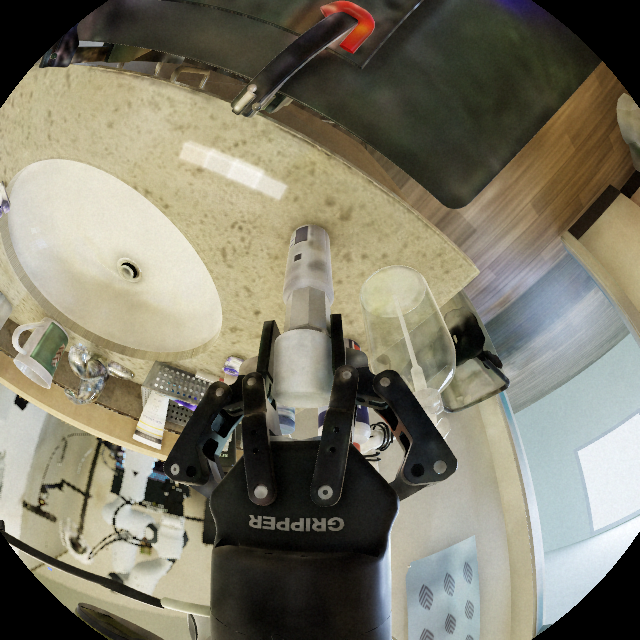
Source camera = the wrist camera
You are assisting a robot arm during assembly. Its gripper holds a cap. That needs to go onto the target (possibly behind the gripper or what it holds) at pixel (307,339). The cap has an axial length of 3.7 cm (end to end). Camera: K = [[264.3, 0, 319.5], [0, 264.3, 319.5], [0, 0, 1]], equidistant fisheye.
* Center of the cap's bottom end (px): [304, 343]
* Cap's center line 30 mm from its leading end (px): [303, 389]
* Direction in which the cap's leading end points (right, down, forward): [-0.02, -0.82, 0.57]
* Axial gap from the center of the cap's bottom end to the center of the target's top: 2.8 mm
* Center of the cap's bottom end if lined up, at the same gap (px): [307, 343]
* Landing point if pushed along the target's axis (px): [304, 339]
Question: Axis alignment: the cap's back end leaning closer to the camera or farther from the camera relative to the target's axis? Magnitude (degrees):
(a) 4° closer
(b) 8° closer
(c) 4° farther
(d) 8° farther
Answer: d
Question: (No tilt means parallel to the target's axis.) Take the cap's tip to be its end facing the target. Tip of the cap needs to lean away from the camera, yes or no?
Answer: Yes
